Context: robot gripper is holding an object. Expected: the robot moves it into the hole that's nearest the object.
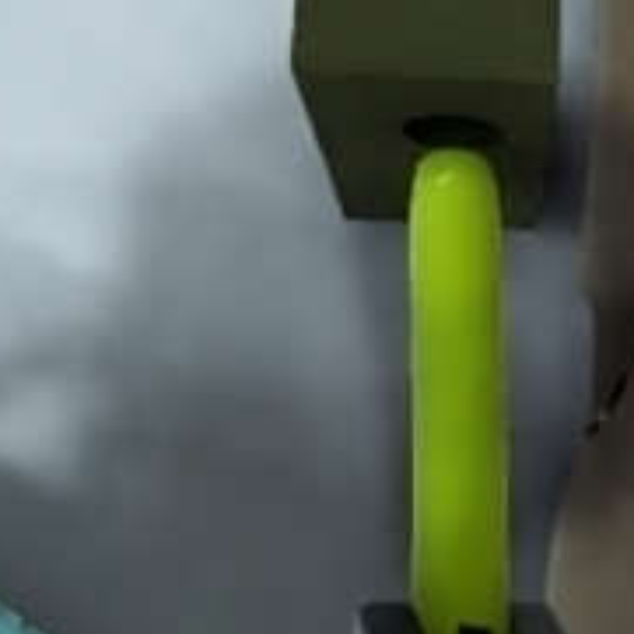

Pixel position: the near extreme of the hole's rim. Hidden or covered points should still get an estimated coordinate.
[453, 115]
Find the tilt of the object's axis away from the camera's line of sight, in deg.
70.2 degrees
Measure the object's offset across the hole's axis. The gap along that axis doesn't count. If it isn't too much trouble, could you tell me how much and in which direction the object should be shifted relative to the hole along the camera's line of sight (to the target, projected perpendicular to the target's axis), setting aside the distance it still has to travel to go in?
4.8 mm away from the camera
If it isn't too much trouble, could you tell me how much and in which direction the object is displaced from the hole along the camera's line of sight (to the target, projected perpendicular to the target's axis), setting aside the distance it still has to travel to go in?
4.8 mm toward the camera
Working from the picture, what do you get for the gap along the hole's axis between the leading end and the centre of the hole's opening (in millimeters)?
5.1 mm
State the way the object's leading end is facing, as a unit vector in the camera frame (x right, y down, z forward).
[0.00, -1.00, 0.00]
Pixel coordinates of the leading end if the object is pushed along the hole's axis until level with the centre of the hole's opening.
[455, 120]
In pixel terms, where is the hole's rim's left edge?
[401, 129]
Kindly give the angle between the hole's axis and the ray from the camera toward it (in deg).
70.1 degrees
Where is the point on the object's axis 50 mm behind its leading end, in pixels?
[461, 534]
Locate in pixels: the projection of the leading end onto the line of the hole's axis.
[450, 167]
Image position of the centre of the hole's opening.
[452, 132]
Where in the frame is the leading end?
[453, 156]
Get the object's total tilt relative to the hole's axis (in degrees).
4.9 degrees
